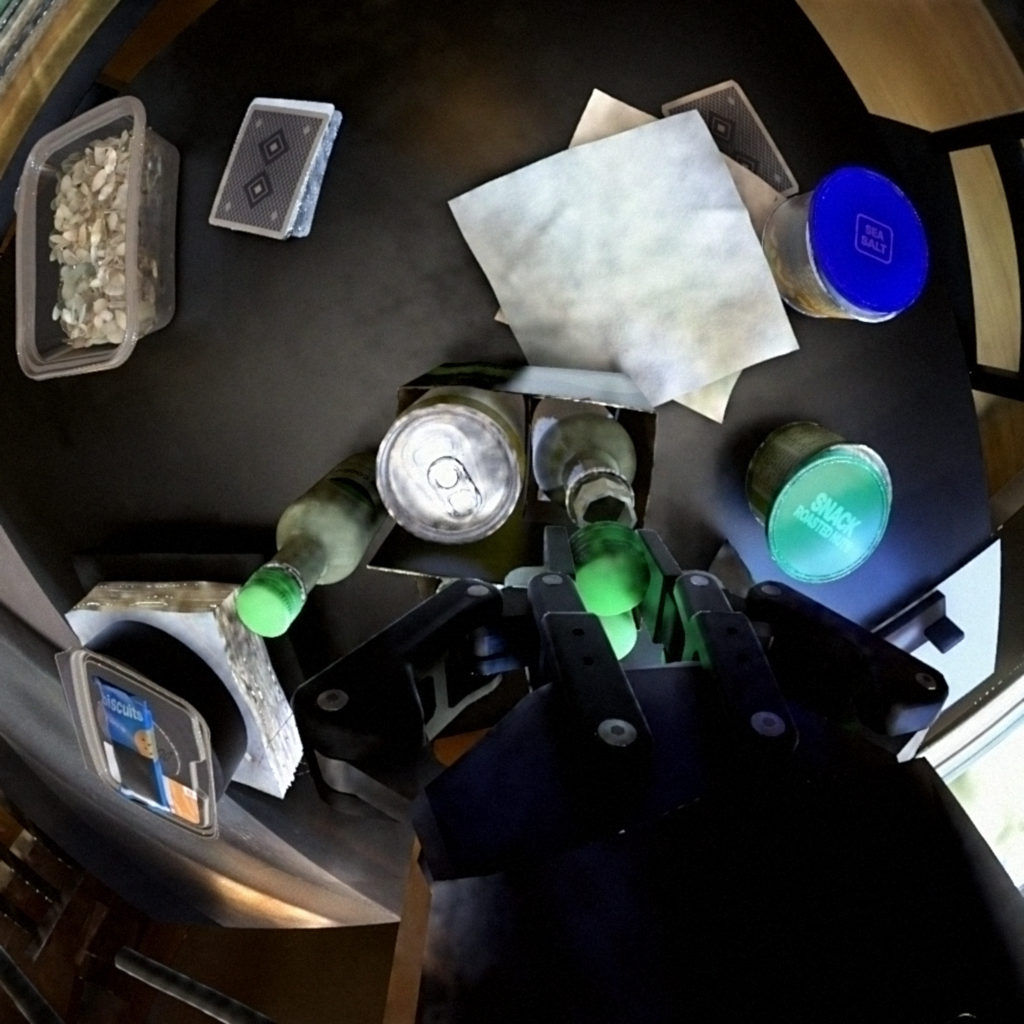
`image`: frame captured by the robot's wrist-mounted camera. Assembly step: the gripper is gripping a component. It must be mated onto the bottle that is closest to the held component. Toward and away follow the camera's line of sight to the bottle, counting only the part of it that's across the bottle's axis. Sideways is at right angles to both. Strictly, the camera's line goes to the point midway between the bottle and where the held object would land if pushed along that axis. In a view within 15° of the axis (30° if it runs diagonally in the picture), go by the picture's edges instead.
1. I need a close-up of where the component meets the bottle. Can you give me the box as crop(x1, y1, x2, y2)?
crop(530, 460, 680, 610)
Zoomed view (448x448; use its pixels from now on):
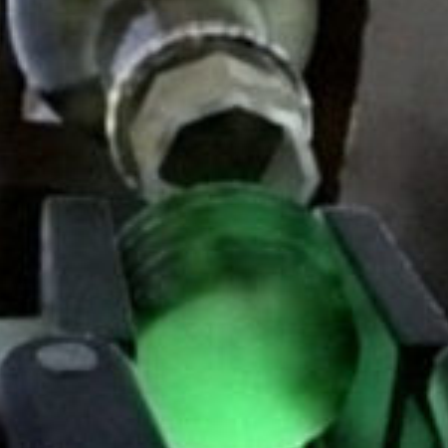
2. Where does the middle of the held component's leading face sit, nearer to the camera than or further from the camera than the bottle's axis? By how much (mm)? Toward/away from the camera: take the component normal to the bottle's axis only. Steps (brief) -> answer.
Leading end at (217, 274), bottle at (230, 179)
Gap along the axis ≈ 13.7 mm
Pushed straight on, it lands at (201, 221)
Its miss has a component of 30.2 px further from the camera
Scale that way ≈ 7.96 px/mm
Offset = 30.2 / 7.96 = 3.8 mm
Final answer: further, 3.8 mm
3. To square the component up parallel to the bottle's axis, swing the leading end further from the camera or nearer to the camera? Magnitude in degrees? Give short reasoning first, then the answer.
Leading end at (217, 274)
10 mm back along its center line: (229, 334)
If it were straight, that would be at (230, 317)
The difference has a component of 16.4 px further from the camera
At about 8.6 px/mm, that's 16.4 / 8.6 = 1.9 mm
Its rear end leans asin(1.9 / 10) = 11° that way, so its leading end points nearer to the camera
Final answer: further, 11°
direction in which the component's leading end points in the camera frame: [0.02, -0.55, 0.84]
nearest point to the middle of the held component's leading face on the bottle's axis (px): (249, 229)
